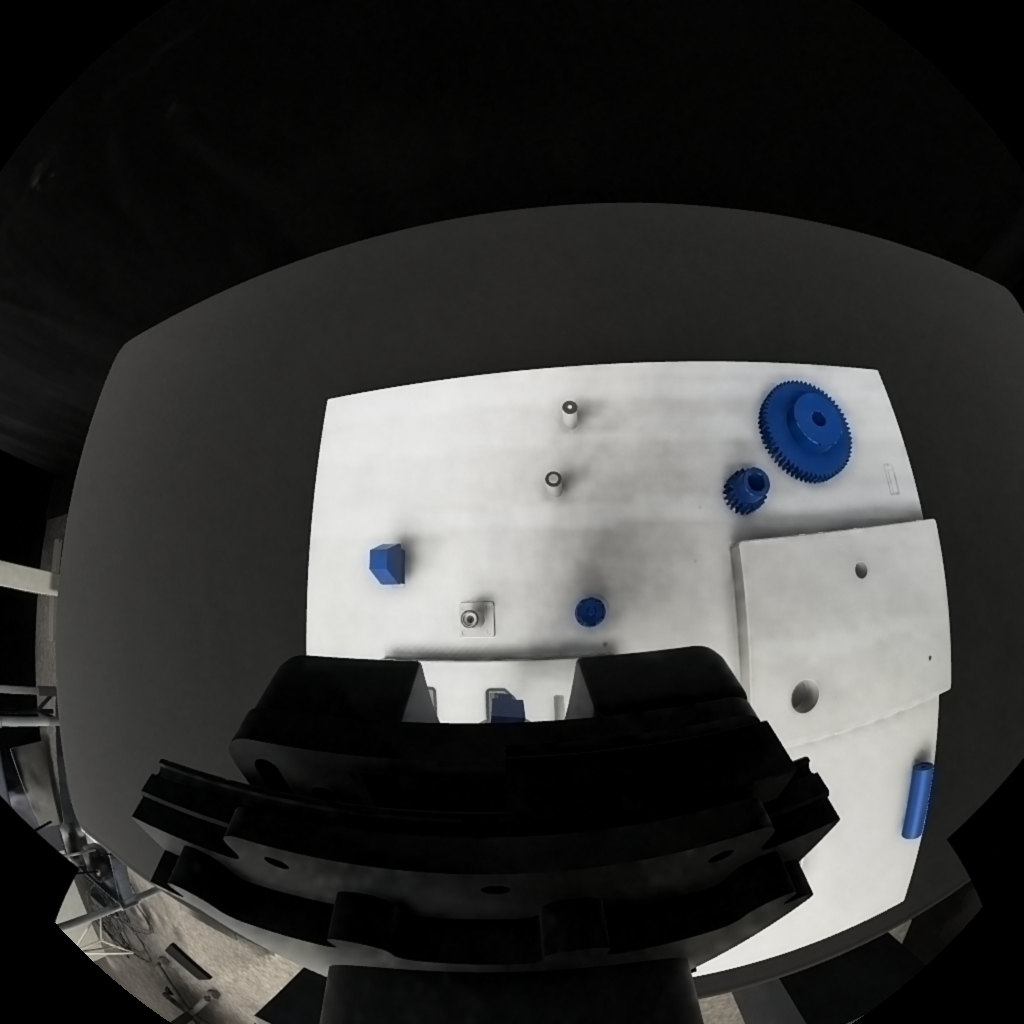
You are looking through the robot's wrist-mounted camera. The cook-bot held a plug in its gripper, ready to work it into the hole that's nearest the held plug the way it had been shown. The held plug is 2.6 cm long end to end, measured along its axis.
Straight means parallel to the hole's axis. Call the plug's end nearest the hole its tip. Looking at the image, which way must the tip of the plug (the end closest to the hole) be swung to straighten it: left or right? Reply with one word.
right
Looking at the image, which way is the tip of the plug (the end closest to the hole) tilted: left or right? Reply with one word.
left
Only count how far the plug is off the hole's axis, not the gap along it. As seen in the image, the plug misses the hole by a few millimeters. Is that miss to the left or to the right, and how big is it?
To the right, 6 mm
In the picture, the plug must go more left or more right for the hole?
More left
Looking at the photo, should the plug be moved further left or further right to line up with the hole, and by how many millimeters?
Further left, 6 mm
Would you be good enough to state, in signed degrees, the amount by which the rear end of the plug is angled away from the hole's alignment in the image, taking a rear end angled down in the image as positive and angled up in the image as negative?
+15°
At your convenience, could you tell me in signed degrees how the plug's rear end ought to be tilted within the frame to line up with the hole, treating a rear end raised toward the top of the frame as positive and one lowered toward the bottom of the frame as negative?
+15°
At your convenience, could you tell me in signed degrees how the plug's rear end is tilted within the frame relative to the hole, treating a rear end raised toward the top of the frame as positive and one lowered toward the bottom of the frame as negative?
-15°
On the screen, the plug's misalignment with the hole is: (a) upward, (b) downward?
(a) upward
